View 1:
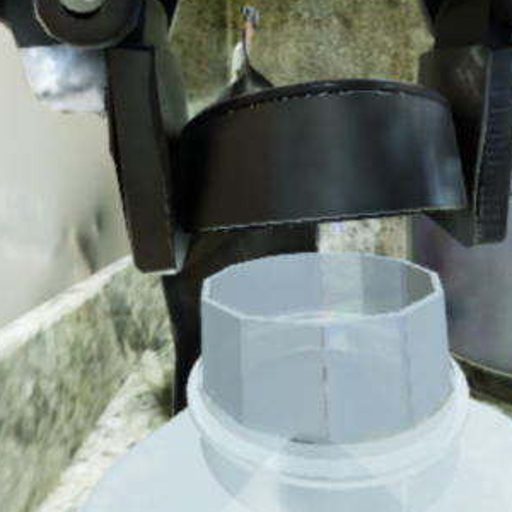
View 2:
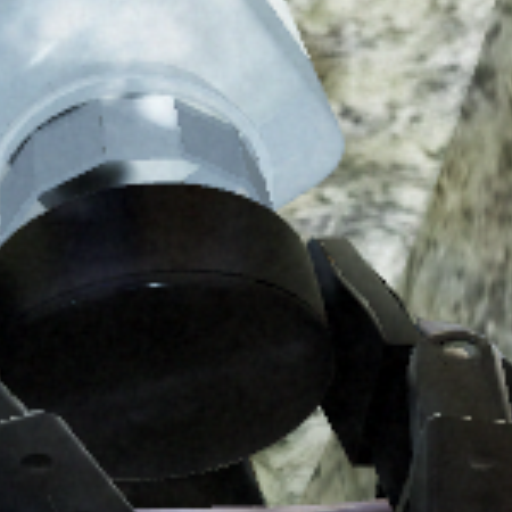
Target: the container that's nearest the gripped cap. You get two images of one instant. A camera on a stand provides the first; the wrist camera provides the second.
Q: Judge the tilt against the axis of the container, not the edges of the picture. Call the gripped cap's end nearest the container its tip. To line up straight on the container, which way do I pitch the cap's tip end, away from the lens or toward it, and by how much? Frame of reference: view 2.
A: Away from the lens, 8°

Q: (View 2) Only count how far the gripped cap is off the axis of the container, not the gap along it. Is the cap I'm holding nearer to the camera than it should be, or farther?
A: It's nearer than it should be.
